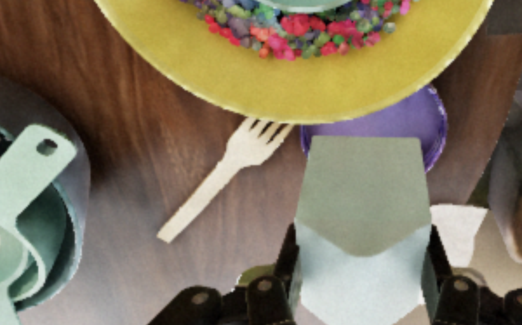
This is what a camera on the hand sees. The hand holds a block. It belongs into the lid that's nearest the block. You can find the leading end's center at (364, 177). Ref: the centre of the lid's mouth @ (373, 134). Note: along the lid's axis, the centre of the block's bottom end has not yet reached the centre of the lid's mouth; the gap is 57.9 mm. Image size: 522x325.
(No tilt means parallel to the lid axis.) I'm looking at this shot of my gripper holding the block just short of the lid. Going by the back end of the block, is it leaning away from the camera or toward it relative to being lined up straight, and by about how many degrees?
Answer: Away from the camera, 3.8°
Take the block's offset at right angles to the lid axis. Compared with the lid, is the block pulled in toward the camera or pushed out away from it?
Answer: Pulled in
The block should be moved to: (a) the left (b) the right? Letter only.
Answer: b
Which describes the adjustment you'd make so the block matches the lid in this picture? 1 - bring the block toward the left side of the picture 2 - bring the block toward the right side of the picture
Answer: 2
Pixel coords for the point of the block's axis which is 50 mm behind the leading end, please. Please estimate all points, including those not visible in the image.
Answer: (363, 256)
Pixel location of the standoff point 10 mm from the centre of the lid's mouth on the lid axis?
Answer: (374, 142)
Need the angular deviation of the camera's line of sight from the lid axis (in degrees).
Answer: 30.4°
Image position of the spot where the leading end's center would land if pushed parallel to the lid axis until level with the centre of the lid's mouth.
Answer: (364, 122)
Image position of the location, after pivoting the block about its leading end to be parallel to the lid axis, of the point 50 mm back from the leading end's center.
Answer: (365, 251)
